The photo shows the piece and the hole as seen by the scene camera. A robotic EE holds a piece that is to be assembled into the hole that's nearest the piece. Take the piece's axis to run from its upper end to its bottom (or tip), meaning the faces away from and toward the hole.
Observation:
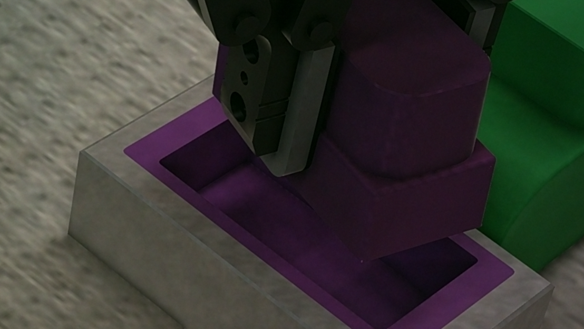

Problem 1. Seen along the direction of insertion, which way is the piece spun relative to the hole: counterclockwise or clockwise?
It's spun clockwise.
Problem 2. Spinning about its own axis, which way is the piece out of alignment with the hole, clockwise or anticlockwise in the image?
It's out clockwise.
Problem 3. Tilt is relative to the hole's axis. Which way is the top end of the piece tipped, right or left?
It's tipped left.
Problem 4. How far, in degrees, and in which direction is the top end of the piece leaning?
3° to the left
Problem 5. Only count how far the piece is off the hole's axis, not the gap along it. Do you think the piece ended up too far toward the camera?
No
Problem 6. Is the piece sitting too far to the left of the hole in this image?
No
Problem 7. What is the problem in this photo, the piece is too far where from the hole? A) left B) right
B
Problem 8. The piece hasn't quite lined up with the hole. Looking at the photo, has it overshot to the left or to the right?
It has overshot to the right.
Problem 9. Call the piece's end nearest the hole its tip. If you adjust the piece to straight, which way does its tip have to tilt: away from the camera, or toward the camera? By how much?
Away from the camera, 4 degrees
